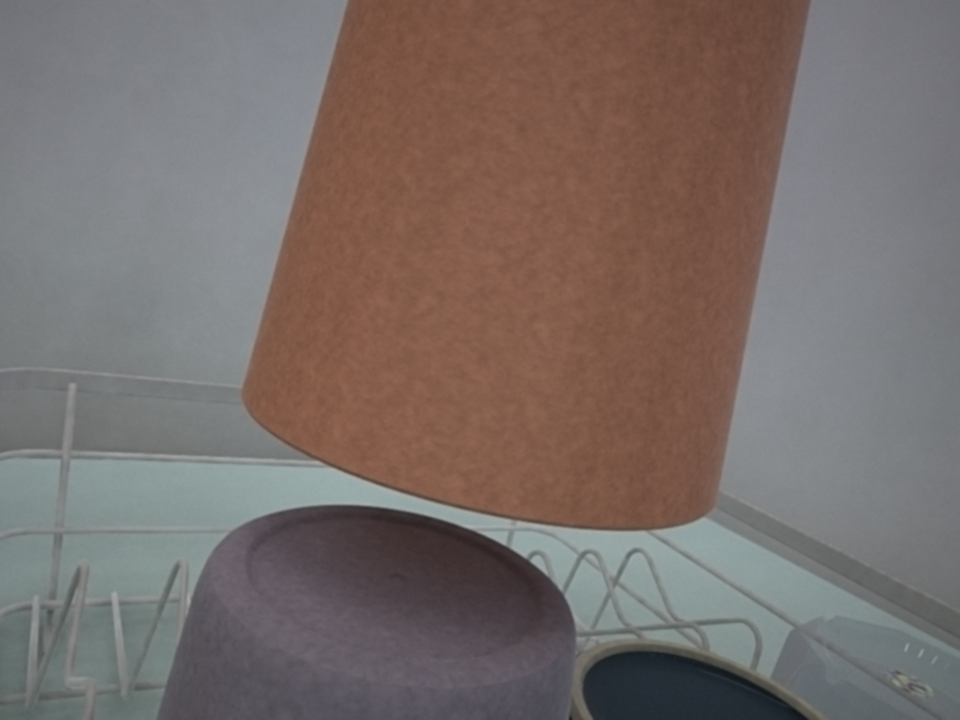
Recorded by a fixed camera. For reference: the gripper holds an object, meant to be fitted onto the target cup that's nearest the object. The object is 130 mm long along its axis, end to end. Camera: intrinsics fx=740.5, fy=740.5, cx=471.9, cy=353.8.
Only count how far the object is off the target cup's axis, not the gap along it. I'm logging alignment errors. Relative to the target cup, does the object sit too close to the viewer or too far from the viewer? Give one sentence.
It sits too far from the viewer.

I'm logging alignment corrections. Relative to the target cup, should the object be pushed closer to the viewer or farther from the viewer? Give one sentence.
It should be pushed closer to the viewer.

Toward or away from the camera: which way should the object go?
Toward the camera

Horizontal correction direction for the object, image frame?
left

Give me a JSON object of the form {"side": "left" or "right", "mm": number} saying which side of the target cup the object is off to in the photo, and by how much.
{"side": "right", "mm": 8.6}
